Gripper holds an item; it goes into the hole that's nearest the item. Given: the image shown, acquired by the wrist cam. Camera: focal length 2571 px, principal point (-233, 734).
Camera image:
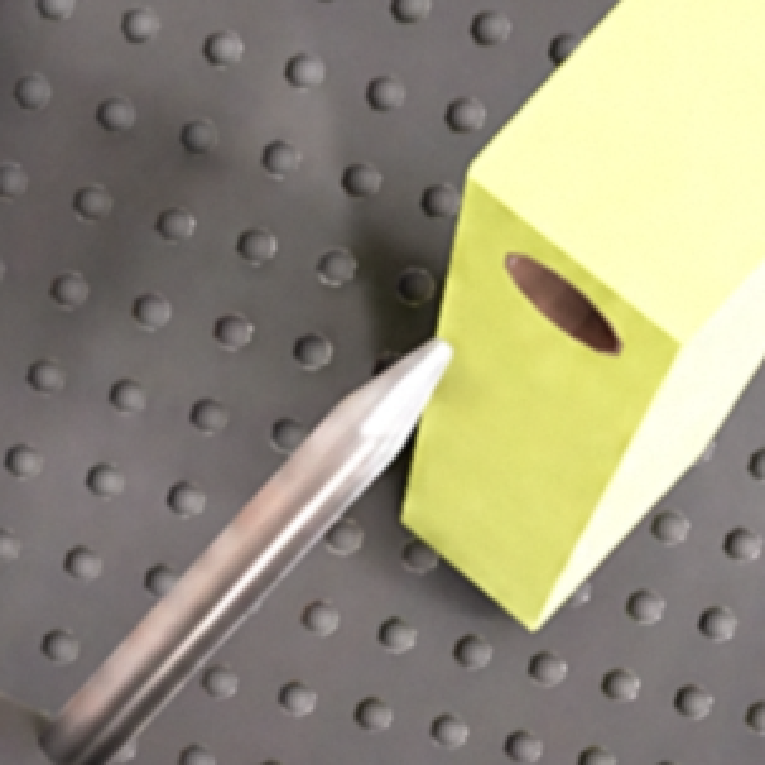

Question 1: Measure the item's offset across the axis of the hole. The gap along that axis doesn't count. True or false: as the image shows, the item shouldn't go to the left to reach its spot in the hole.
True
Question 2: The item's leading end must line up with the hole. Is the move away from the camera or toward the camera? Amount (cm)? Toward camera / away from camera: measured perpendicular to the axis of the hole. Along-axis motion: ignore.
toward, 0.36 cm
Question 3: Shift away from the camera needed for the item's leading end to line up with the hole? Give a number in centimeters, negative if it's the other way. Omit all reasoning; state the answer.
-0.36
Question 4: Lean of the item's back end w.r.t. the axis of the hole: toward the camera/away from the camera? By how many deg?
away, 20°
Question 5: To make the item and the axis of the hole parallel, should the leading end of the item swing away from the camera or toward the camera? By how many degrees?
away, 20°
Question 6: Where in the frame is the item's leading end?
(446, 342)
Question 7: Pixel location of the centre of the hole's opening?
(562, 304)
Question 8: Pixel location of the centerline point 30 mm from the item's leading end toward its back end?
(134, 683)
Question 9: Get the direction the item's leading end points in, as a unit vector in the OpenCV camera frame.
[0.60, -0.70, -0.38]
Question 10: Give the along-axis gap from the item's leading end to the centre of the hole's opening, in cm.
0.54 cm
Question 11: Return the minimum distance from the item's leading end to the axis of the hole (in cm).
0.52 cm
